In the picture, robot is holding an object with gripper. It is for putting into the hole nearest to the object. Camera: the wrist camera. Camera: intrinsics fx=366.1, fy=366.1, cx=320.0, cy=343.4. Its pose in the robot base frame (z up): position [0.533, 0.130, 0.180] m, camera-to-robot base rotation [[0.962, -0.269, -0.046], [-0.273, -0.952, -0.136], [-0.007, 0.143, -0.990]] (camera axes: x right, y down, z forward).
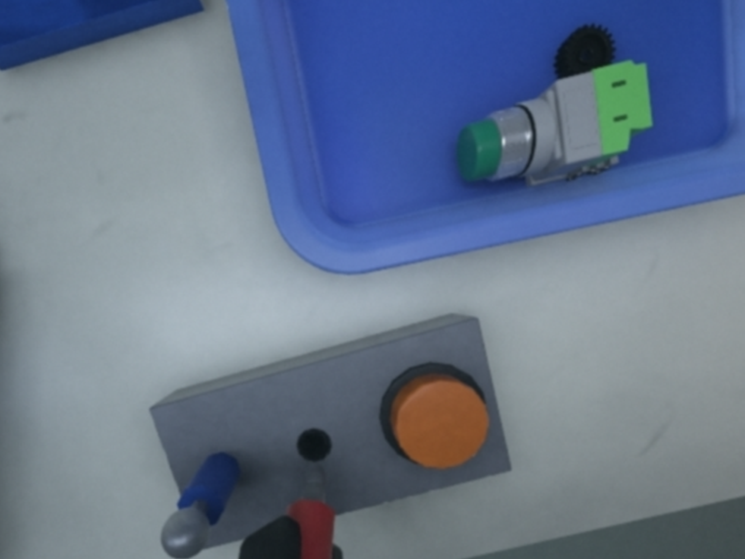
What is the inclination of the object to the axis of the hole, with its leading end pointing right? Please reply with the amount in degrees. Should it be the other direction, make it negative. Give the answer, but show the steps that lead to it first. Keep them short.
Leading end at [317, 467]
30 mm back along its center line: [306, 549]
If it were straight, that would be at [316, 515]
The difference has a component of 8.2 px left
At about 3.27 px/mm, that's 8.2 / 3.27 = 2.5 mm
Its rear end leans asin(2.5 / 30) = 5° that way, so its leading end points right
=> 5
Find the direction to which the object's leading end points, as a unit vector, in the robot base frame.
[0.22, 0.41, -0.88]
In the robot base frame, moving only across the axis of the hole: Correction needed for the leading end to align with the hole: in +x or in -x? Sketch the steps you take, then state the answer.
Move right ≈ -1.8 mm, along [0.95, -0.31, 0.00]
Move away from the camera ≈ -0.5 mm, along [-0.31, -0.95, 0.00]
x: -1.8 × 0.95 + -0.5 × -0.31 = -1.6 mm
=> -x
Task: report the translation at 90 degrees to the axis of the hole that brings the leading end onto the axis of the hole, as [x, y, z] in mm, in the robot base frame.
[-1.5, 1.0, 0.0]
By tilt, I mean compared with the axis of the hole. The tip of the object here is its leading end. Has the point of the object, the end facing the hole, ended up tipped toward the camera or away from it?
Toward the camera
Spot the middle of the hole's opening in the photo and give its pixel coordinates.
[314, 445]
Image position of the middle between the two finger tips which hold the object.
[293, 542]
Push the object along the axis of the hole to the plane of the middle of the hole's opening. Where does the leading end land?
[318, 446]
